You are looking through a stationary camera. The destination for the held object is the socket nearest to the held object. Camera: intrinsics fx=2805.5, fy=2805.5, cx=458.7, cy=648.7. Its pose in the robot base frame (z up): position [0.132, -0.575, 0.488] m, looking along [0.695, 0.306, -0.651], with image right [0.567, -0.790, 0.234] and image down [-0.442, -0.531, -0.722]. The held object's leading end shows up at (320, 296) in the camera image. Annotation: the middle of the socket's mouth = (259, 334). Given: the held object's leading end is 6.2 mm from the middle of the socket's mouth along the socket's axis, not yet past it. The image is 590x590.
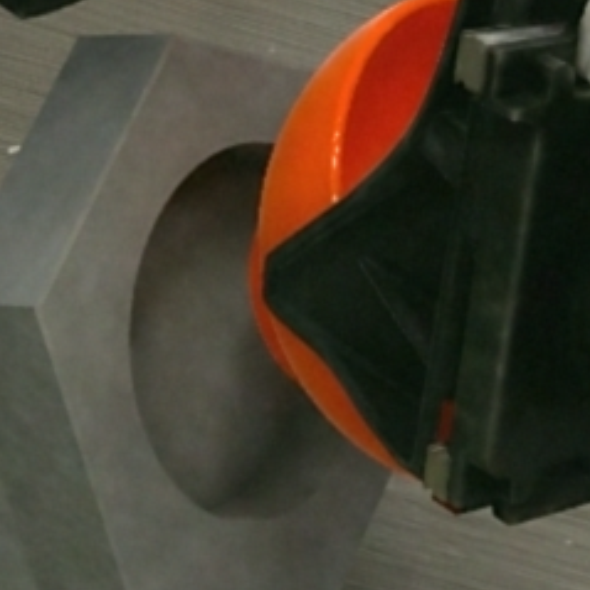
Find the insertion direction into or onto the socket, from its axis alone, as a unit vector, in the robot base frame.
[0.00, 0.87, -0.49]
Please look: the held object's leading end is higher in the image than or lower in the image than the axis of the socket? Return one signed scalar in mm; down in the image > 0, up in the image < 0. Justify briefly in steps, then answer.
Leading end at (320, 296), socket at (259, 334)
Gap along the axis ≈ 6.2 mm
Pushed straight in, it lands at (299, 295)
Its miss has a component of 40.4 px up in the image
Scale that way ≈ 4.37 px/mm
Offset = 40.4 / 4.37 = 9.2 mm
=> -9.2
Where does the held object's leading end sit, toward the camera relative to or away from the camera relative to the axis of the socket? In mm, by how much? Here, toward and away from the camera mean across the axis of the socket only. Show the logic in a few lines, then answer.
Leading end at (320, 296), socket at (259, 334)
Gap along the axis ≈ 6.2 mm
Pushed straight in, it lands at (299, 295)
Its miss has a component of 38.7 px away from the camera
Scale that way ≈ 2.8 px/mm
Offset = 38.7 / 2.8 = 13.8 mm
=> away, 13.8 mm
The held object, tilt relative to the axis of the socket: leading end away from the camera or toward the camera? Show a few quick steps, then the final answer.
If it were straight, the held object would be seen about 51° from end-on
It's seen about 49° from end-on
Its rear end leans 51 - 49 = 2° toward the camera, so its leading end points away from the camera
=> away
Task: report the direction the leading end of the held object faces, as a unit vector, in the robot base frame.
[-0.04, 0.73, -0.68]
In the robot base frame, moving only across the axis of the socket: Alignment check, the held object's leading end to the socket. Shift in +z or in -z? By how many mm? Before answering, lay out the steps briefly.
Move down in the image ≈ 9.2 mm, along [-0.39, -0.45, -0.80]
Move away from the camera ≈ -13.8 mm, along [0.92, -0.19, -0.34]
z: 9.2 × -0.8 + -13.8 × -0.34 = -2.7 mm
=> -z, 2.7 mm
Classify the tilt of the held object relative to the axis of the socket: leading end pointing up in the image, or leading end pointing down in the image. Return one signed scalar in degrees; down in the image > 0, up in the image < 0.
14
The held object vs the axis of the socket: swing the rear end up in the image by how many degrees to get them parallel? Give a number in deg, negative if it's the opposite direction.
-14
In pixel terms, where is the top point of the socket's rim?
(268, 142)
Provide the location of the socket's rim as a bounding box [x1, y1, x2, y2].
[129, 142, 375, 522]
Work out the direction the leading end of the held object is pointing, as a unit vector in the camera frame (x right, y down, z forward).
[-0.76, 0.12, 0.64]
